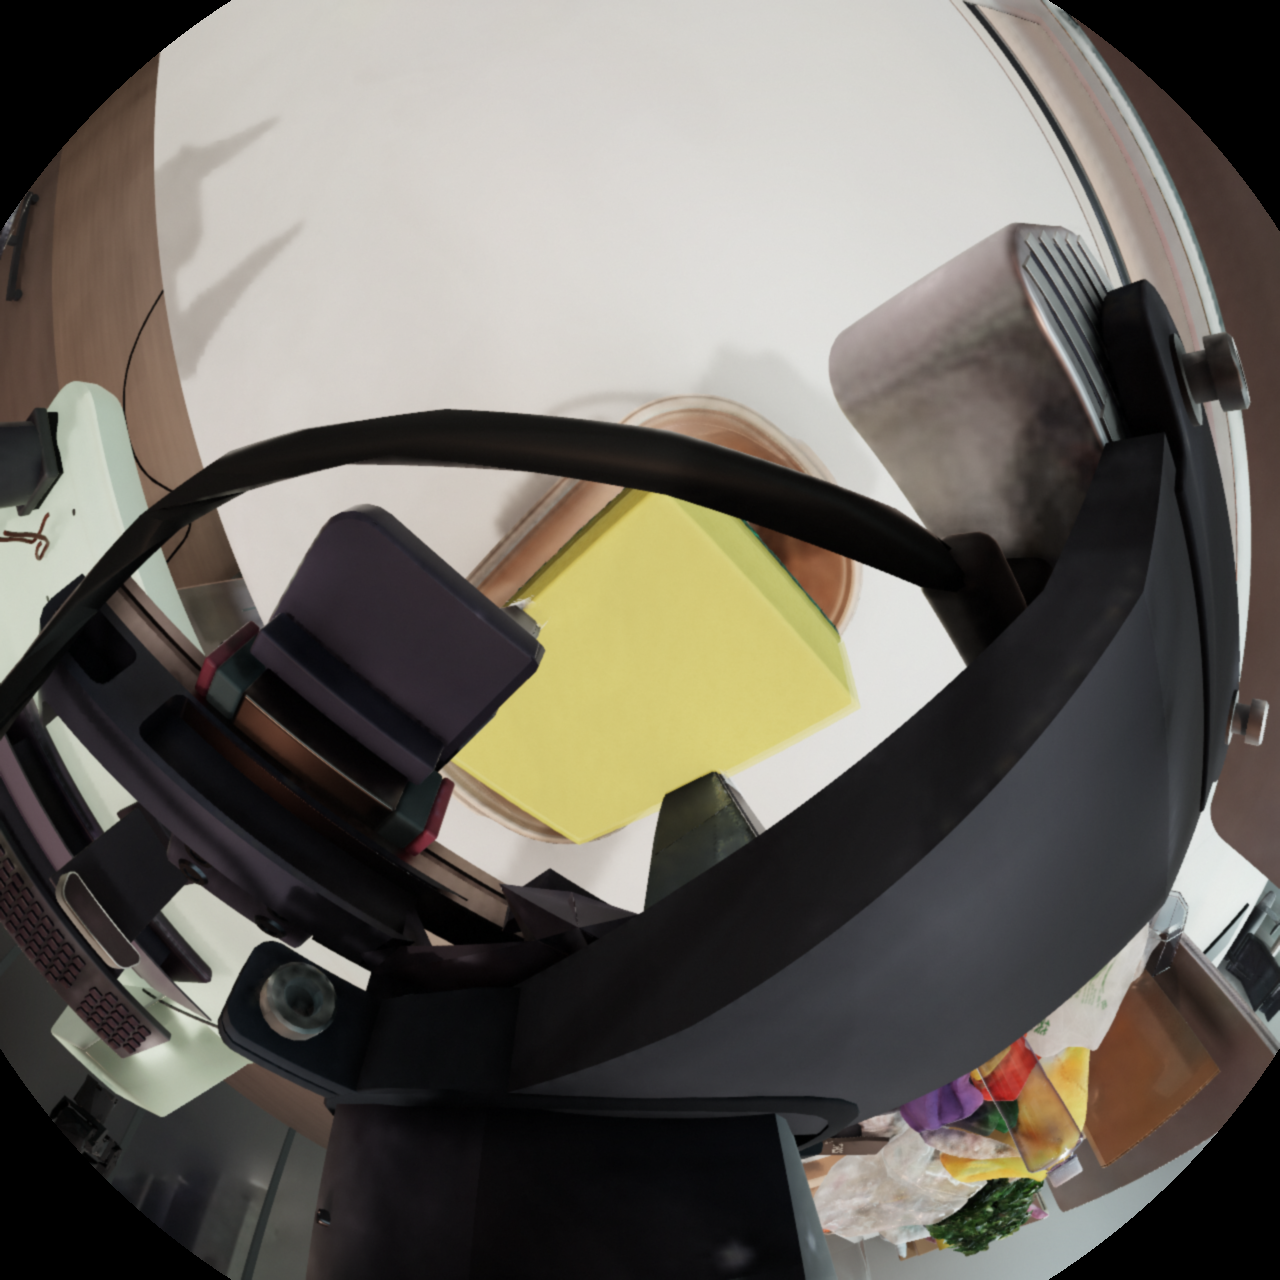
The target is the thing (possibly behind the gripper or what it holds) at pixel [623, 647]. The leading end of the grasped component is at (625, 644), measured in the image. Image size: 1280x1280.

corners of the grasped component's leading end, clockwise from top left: (446, 658), (672, 439), (840, 628), (596, 772)
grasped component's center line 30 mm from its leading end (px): (606, 715)
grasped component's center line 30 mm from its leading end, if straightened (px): (627, 682)
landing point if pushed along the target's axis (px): (623, 619)

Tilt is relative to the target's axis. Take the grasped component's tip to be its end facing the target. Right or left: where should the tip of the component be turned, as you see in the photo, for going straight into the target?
left

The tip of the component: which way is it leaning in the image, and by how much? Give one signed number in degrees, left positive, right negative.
-11°

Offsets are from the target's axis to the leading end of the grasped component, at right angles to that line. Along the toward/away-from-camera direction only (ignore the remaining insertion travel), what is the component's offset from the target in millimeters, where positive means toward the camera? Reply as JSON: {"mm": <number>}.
{"mm": 10.6}

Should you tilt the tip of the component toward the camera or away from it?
away
